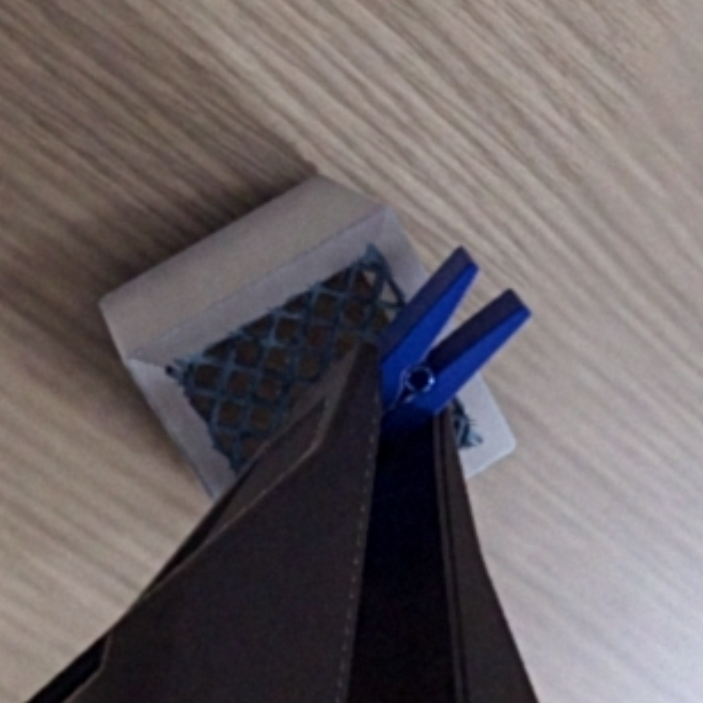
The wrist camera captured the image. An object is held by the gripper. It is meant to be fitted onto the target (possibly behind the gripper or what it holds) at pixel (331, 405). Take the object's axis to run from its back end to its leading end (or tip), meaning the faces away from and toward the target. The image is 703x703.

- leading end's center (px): (373, 397)
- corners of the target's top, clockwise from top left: (117, 358), (390, 199), (521, 447), (275, 602)
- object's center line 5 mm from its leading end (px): (378, 412)
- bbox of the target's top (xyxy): [117, 199, 521, 602]
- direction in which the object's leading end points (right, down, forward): [-0.24, -0.37, 0.90]
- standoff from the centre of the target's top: 4.1 mm
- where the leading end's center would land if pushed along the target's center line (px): (365, 389)
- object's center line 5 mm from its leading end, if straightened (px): (383, 406)
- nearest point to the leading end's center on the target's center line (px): (339, 413)
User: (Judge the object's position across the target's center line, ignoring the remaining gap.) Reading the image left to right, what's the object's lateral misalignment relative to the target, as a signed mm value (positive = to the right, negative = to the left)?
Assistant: +4.5 mm
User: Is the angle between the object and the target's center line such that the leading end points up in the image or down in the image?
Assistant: up
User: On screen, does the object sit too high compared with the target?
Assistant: Yes
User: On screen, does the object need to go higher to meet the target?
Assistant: No
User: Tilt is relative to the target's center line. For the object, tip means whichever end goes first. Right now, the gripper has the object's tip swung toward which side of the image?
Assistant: Right
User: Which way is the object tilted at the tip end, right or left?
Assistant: Right
